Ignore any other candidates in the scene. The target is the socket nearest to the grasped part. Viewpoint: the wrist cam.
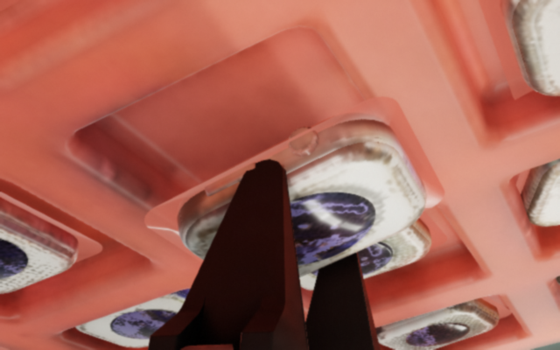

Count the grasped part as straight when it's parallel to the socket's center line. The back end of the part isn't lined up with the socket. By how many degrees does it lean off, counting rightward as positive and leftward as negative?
+8.0°
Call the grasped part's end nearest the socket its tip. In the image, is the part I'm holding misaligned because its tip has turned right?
No
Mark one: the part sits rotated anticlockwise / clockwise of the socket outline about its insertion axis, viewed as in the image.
clockwise
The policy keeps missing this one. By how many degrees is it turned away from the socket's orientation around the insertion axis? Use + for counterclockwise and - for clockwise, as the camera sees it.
-3.2°
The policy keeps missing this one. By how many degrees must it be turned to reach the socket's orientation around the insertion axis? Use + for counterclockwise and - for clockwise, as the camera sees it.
3.2°
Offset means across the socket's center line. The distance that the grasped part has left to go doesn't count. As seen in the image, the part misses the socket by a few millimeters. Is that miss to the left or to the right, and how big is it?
To the right, 9.1 mm
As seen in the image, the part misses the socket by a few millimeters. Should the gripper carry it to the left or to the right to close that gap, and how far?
To the left, 9.1 mm
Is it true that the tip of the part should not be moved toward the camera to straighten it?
No
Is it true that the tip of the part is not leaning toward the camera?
Yes
